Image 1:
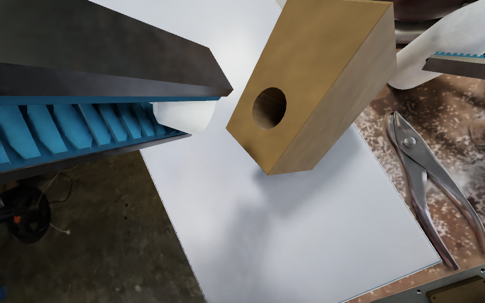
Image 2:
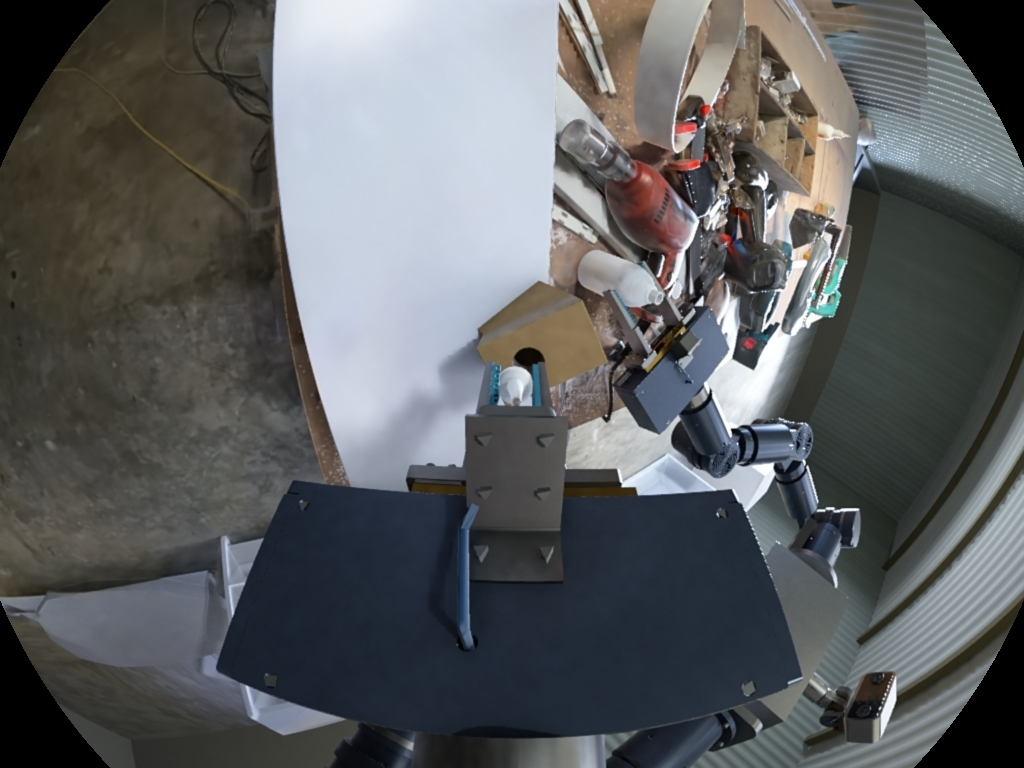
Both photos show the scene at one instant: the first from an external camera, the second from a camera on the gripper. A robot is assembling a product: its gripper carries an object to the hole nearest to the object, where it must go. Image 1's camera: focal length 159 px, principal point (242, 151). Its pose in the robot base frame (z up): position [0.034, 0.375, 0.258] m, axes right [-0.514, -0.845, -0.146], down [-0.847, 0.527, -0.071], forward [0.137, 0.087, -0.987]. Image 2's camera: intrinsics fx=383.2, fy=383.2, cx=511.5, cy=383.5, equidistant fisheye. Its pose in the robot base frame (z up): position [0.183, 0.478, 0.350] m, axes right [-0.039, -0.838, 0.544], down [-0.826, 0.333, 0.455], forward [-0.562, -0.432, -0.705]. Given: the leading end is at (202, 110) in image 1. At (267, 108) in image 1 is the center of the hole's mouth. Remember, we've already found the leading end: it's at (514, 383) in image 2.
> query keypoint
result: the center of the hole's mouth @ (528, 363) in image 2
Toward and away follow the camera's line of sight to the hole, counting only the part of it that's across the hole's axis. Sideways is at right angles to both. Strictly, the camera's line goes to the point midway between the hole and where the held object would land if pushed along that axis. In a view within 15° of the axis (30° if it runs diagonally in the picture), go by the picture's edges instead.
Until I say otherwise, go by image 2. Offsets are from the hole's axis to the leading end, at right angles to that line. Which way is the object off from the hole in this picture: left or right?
left
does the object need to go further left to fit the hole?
no
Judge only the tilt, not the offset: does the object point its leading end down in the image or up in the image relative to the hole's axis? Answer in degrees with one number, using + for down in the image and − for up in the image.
12
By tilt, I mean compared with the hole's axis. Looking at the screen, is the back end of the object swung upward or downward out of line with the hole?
upward
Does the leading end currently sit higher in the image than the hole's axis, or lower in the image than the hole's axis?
lower
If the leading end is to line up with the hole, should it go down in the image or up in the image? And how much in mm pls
3.4 mm up
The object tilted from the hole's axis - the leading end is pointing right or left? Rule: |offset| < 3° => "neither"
neither
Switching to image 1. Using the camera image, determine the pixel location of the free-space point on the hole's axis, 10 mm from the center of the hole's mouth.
(254, 103)
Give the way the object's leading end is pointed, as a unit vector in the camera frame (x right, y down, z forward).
[0.74, 0.22, 0.63]
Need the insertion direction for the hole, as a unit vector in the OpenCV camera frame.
[0.71, 0.03, 0.70]
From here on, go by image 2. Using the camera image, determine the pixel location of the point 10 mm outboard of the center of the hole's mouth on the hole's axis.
(529, 367)
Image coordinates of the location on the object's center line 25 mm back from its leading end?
(515, 388)
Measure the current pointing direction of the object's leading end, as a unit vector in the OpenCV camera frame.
[0.00, -0.10, 1.00]
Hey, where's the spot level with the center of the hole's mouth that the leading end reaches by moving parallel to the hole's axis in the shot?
(515, 368)
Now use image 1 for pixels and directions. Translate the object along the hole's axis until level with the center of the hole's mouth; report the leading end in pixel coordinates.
(257, 123)
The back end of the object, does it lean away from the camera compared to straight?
Yes
